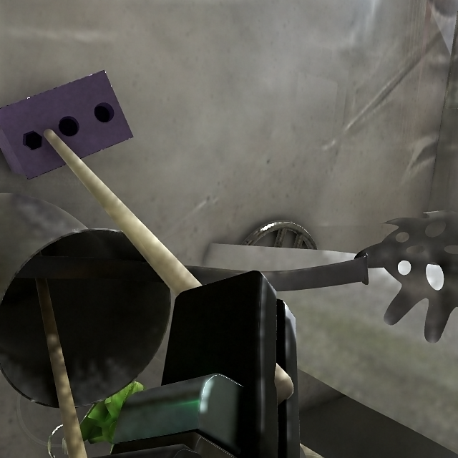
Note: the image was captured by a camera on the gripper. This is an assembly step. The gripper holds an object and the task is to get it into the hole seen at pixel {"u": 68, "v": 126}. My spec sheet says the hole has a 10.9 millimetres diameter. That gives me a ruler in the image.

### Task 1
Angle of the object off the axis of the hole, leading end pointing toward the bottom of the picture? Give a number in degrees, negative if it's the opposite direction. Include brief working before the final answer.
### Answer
Leading end at (48, 133)
50 mm back along its center line: (68, 156)
If it were straight, that would be at (46, 130)
The difference has a component of 26.1 px toward the bottom of the picture
At about 2.22 px/mm, that's 26.1 / 2.22 = 11.8 mm
Its rear end leans asin(11.8 / 50) = 14° that way, so its leading end points toward the top of the picture
Answer: -14
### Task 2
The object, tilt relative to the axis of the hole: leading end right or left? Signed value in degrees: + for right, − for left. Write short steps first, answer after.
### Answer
Leading end at (48, 133)
50 mm back along its center line: (68, 156)
If it were straight, that would be at (46, 130)
The difference has a component of 21.0 px right
At about 2.32 px/mm, that's 21.0 / 2.32 = 9.1 mm
Its rear end leans asin(9.1 / 50) = 10° that way, so its leading end points left
Answer: -10
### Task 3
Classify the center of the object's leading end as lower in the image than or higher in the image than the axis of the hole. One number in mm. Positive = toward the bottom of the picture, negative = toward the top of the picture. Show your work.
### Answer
Leading end at (48, 133), hole at (68, 126)
Gap along the axis ≈ 0.9 mm
Pushed straight in, it lands at (48, 133)
Its miss has a component of 7.5 px toward the bottom of the picture
Scale that way ≈ 1.85 px/mm
Offset = 7.5 / 1.85 = 4.1 mm
Answer: +4.1
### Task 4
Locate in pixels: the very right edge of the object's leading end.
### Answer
(53, 133)
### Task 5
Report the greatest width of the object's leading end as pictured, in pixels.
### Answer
11 px
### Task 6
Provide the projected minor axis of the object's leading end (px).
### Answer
10 px
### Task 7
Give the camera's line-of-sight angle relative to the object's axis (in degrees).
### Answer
16 degrees
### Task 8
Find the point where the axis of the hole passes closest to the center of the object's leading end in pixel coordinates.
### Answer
(69, 126)
